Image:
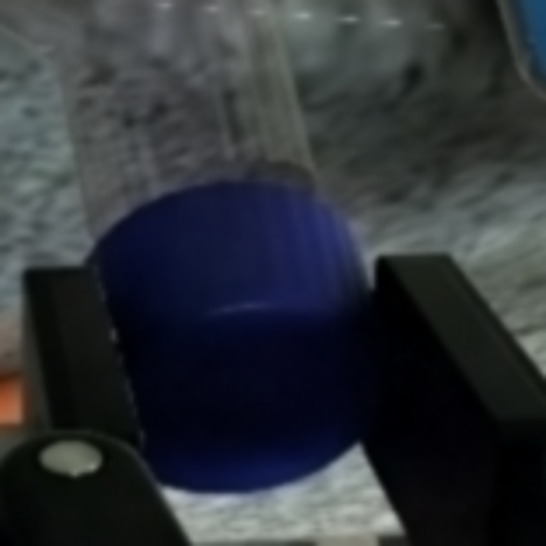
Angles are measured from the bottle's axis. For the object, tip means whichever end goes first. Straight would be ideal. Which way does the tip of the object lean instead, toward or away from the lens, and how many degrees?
Away from the lens, 28°

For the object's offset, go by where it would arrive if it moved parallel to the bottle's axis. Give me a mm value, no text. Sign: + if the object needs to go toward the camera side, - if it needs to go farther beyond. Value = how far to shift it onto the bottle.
-2.7

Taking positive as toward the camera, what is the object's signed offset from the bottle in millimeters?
+2.7 mm
